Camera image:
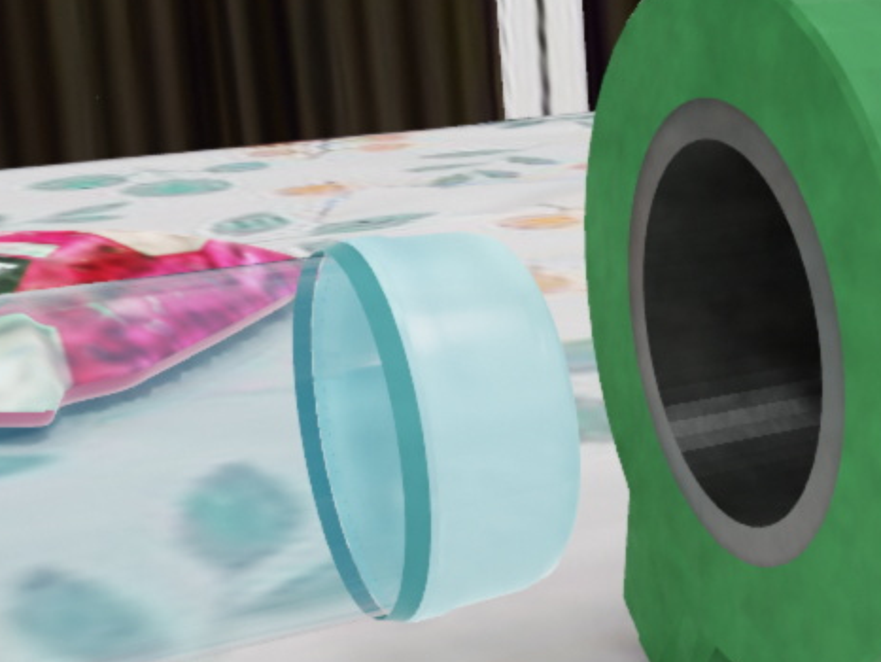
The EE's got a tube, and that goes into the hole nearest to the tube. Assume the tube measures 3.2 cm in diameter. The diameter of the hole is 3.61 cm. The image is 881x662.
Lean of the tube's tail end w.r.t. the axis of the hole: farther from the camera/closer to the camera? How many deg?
0.9° closer

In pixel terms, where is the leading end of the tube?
[516, 405]

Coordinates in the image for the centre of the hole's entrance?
[724, 334]

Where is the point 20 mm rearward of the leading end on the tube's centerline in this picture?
[279, 447]

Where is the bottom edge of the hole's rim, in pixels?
[757, 527]

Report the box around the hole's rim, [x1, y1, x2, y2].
[643, 139, 821, 527]

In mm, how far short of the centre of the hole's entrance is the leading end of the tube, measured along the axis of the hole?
20.8 mm

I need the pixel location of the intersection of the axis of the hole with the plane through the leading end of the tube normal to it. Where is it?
[509, 369]

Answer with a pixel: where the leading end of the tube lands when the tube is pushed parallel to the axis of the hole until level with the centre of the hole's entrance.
[731, 367]
